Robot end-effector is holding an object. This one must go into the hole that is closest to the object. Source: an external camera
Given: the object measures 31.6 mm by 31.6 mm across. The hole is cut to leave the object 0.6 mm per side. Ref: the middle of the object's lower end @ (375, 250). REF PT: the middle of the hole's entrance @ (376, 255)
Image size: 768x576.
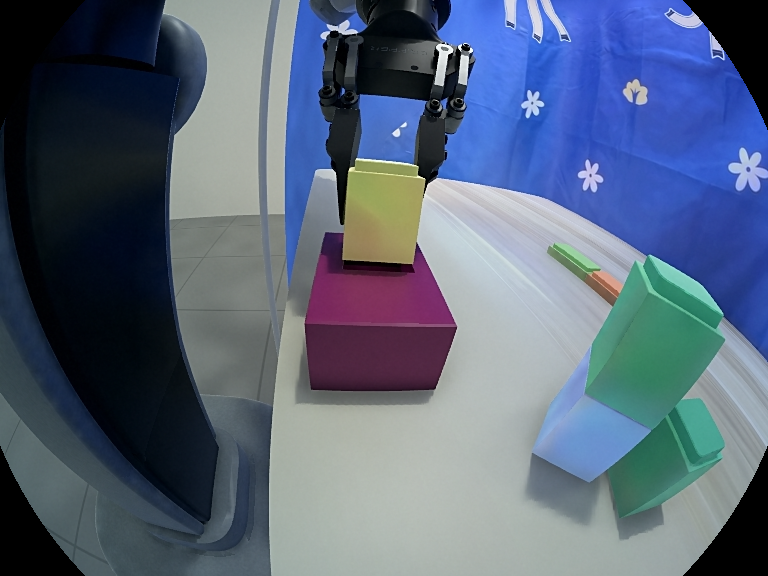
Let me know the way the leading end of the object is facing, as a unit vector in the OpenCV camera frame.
[-0.10, 0.89, 0.45]

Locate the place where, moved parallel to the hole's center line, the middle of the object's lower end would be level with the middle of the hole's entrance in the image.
(375, 255)

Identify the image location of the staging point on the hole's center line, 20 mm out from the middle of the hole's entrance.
(380, 216)

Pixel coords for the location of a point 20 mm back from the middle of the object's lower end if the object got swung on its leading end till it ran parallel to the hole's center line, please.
(380, 211)

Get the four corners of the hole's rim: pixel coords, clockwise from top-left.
(344, 240), (403, 244), (415, 272), (342, 269)

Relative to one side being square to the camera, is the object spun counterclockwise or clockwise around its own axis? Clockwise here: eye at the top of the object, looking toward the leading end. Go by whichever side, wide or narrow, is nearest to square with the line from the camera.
counterclockwise

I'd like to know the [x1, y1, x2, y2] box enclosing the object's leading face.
[342, 238, 413, 264]

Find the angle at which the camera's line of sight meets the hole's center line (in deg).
65°

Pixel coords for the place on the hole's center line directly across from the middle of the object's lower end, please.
(377, 250)

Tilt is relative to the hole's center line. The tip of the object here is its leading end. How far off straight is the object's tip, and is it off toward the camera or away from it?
5°, toward the camera

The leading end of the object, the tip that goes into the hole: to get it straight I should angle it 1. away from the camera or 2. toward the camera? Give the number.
1

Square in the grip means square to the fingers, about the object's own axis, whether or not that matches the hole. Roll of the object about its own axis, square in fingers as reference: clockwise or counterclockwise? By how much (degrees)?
counterclockwise, 7°

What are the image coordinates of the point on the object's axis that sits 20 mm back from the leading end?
(379, 210)
